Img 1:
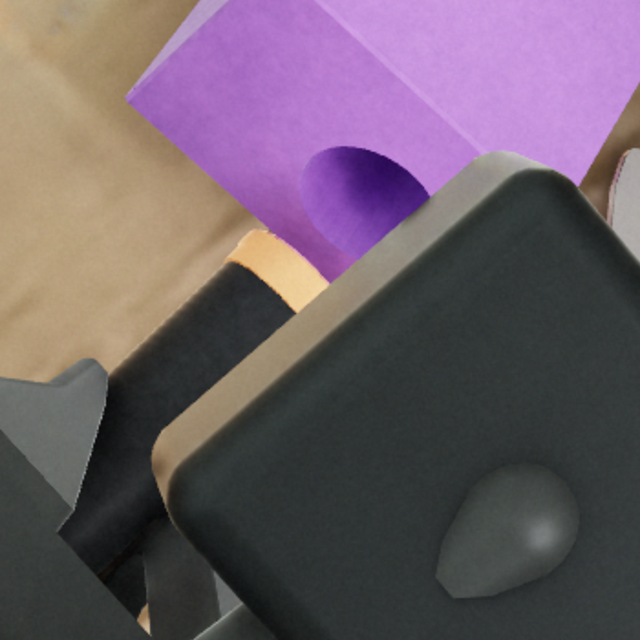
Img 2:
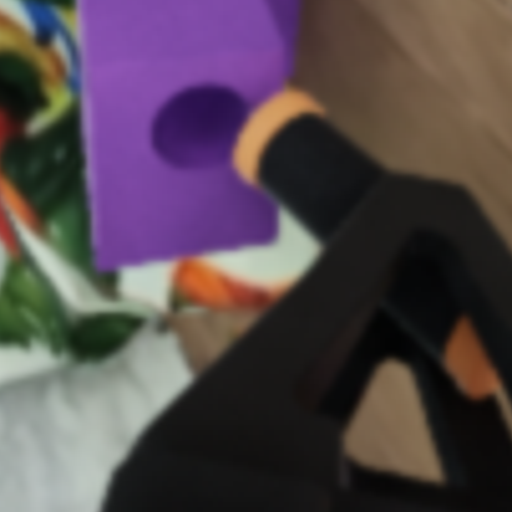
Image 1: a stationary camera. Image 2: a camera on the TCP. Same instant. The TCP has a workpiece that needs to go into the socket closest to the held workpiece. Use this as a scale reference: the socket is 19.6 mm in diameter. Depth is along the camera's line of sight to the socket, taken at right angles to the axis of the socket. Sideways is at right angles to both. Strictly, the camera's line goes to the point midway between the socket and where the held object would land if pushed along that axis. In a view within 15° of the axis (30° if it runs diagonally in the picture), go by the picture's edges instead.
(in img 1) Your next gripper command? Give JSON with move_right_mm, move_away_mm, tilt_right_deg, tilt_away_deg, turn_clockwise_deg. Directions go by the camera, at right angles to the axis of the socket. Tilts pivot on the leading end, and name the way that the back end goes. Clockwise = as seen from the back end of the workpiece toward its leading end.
{"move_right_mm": 1.7, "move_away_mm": -12.4, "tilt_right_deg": 12, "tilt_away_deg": -26, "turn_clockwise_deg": 0}
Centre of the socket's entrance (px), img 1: (368, 207)
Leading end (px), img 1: (304, 281)
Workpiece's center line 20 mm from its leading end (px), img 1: (194, 386)
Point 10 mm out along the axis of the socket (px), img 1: (336, 257)
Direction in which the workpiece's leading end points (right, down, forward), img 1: [0.70, -0.67, 0.23]
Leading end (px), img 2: (271, 132)
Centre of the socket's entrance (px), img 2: (201, 128)
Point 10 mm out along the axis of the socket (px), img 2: (210, 161)
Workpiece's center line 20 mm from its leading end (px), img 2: (344, 197)
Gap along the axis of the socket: 6 mm
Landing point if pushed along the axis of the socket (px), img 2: (265, 115)
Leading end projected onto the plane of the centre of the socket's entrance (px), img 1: (322, 254)
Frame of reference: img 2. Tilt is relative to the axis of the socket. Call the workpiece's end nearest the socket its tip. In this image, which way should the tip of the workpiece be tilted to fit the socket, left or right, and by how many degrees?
Right, 24.5 degrees
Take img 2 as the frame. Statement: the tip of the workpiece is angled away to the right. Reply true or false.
false
